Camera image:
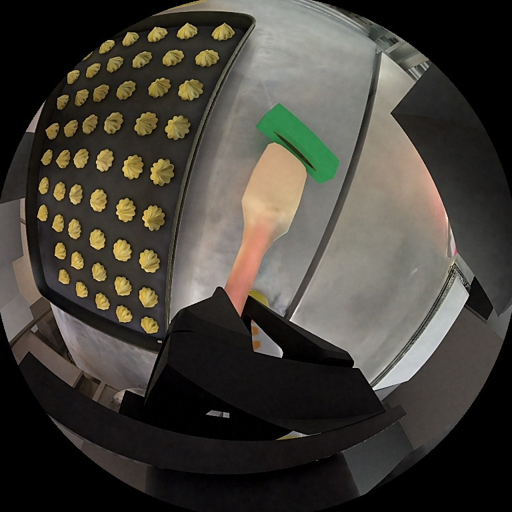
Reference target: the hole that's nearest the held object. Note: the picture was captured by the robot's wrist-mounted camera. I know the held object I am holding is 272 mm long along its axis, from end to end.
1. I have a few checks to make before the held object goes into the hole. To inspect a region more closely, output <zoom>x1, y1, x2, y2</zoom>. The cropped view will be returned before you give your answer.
<zoom>60, 60, 330, 330</zoom>
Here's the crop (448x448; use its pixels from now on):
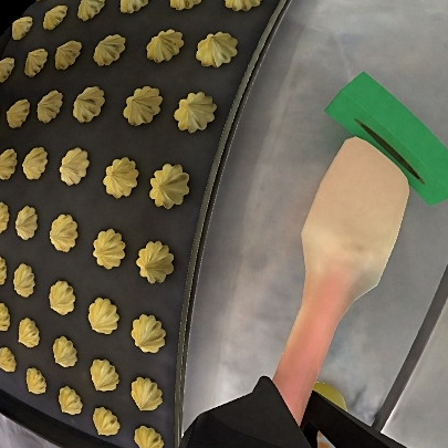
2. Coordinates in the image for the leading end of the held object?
(383, 155)
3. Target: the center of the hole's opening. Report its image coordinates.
(391, 151)
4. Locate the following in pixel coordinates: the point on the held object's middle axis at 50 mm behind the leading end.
(362, 208)
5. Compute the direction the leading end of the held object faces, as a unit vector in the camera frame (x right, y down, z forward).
[0.33, -0.88, 0.34]
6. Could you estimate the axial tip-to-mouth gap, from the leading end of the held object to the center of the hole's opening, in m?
0.0039 m
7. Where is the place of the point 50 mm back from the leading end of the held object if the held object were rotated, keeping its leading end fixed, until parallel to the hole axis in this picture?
(348, 208)
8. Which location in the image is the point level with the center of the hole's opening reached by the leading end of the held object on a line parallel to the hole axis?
(385, 152)
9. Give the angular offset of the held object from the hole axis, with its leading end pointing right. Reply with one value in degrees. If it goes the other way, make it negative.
-6.8
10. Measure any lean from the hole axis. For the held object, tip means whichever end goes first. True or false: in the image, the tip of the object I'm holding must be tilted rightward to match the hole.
True
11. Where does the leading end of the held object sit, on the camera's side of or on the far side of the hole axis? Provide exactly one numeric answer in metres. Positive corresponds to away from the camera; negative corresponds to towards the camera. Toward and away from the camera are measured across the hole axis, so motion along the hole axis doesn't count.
0.0030
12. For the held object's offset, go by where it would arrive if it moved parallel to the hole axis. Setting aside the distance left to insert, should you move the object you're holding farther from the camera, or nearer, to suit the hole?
Nearer
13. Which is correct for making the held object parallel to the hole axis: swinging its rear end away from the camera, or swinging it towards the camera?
Away
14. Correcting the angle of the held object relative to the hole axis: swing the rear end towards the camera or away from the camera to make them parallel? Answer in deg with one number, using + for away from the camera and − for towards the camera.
6.9
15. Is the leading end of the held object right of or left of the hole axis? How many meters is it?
Left, 0.0026 m
